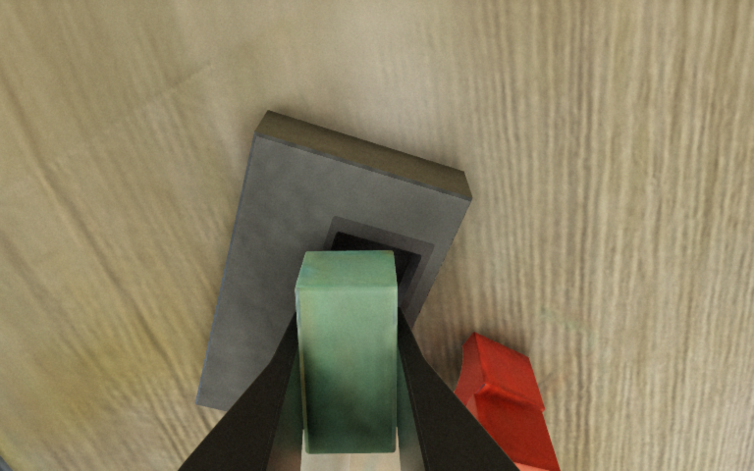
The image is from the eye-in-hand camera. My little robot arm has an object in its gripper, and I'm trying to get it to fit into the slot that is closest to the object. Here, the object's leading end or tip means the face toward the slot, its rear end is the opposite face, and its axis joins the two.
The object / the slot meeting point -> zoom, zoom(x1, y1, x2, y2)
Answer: zoom(220, 200, 470, 450)
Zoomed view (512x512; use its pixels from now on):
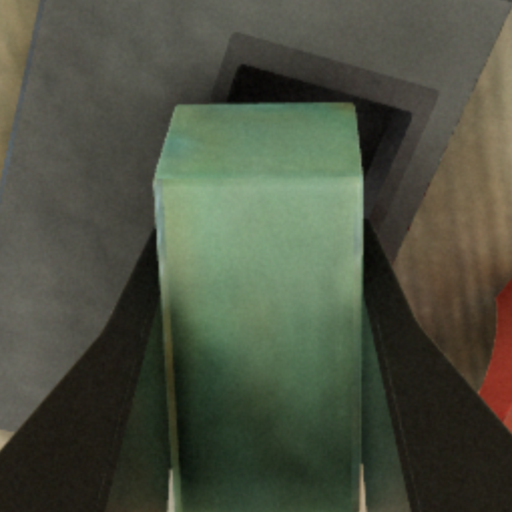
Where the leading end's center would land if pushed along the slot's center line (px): (271, 232)
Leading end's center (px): (269, 264)
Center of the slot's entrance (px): (274, 227)

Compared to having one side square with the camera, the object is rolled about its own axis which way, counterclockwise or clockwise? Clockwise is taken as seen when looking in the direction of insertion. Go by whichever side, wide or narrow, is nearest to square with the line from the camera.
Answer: Counterclockwise
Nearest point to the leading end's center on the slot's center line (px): (272, 259)

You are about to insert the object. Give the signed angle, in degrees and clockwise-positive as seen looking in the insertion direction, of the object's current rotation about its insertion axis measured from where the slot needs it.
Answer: -18°

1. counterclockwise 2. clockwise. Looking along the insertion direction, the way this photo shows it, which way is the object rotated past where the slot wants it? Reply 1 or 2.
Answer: 1
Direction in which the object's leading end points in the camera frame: [-0.01, -0.33, 0.94]
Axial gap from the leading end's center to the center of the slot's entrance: 9 mm

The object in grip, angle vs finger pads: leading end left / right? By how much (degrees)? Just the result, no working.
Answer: 2° right

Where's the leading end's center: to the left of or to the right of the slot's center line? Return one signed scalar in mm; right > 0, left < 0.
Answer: 0

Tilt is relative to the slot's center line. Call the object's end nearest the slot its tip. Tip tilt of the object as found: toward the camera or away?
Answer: As found, the tip is tilted 11° away from the camera.

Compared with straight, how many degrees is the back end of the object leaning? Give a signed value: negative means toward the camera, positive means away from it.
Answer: -11°
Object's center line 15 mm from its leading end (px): (266, 310)
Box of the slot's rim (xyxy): [151, 62, 414, 365]
